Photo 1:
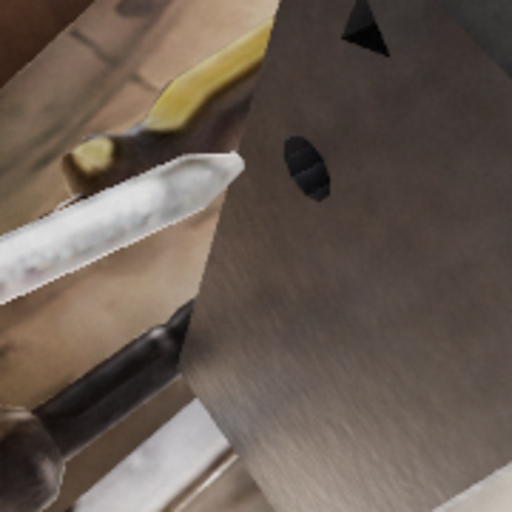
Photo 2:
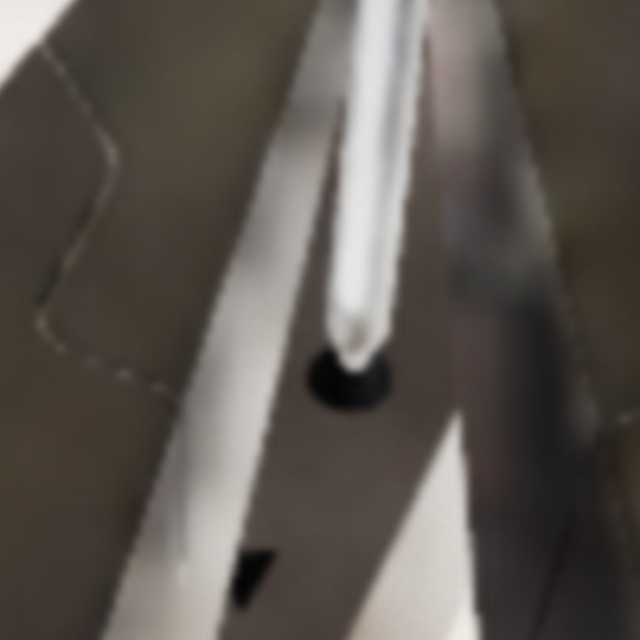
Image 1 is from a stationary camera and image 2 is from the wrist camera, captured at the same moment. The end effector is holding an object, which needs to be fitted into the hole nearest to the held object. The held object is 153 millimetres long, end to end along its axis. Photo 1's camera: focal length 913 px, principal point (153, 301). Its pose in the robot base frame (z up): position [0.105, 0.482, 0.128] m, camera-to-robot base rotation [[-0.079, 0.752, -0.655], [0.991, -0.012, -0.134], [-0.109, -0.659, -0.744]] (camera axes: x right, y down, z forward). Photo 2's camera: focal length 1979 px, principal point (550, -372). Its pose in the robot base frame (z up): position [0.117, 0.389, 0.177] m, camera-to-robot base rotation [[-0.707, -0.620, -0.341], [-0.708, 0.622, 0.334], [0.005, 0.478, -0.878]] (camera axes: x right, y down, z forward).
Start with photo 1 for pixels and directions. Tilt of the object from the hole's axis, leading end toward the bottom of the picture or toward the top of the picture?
Down
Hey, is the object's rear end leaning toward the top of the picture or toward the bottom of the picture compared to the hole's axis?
Up
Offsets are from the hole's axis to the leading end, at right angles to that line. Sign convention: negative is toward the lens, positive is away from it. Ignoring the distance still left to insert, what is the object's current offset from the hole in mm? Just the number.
-3
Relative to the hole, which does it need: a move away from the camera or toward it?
away
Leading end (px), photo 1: (238, 162)
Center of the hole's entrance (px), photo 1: (306, 168)
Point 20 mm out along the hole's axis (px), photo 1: (113, 272)
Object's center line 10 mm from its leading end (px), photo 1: (134, 207)
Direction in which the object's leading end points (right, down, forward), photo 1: [0.84, -0.41, 0.35]
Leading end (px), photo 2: (353, 360)
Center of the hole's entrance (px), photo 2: (349, 378)
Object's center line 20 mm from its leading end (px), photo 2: (379, 168)
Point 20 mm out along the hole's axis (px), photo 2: (373, 180)
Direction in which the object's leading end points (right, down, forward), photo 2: [-0.14, 0.83, 0.54]
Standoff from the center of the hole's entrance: 7 mm
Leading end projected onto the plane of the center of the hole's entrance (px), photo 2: (344, 429)
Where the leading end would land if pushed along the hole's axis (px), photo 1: (307, 126)
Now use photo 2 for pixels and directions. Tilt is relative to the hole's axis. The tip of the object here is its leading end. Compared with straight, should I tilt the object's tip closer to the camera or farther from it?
Closer to the camera.
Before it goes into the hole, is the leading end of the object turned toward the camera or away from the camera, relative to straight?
away
